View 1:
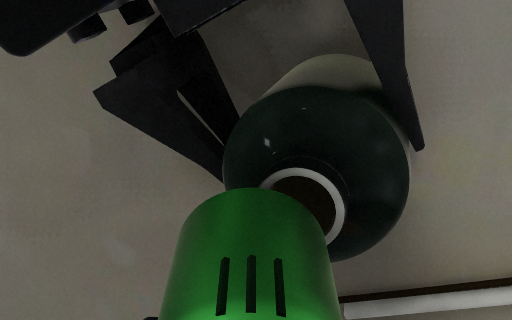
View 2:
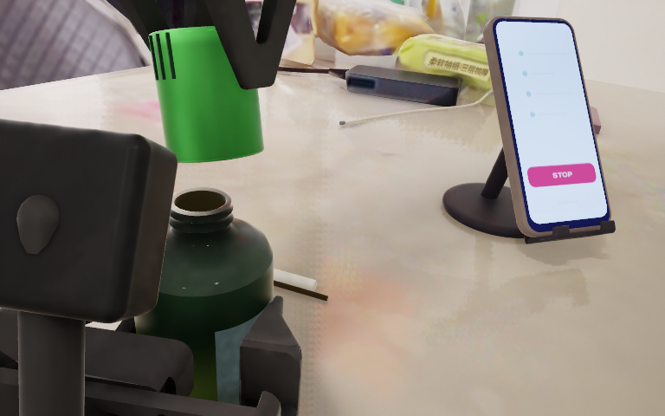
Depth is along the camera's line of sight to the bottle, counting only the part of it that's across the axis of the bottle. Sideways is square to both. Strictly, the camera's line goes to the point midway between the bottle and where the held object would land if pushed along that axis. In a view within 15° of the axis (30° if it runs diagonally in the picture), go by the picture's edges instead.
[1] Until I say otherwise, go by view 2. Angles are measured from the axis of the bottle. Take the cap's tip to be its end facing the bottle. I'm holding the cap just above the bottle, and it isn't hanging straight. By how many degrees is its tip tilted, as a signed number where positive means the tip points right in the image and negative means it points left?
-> 5°
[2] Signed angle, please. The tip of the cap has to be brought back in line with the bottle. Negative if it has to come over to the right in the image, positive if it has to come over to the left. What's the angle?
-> 5°
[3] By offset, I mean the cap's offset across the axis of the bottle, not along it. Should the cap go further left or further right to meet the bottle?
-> left
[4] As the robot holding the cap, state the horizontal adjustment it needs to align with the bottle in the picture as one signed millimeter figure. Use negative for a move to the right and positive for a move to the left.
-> +7 mm
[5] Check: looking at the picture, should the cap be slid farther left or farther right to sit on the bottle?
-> Farther left
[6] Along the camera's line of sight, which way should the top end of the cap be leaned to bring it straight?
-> Toward the camera
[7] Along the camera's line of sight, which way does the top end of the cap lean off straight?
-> Away from the camera
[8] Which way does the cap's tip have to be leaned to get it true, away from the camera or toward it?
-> Away
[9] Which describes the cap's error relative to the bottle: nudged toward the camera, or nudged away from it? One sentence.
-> It's nudged toward the camera.
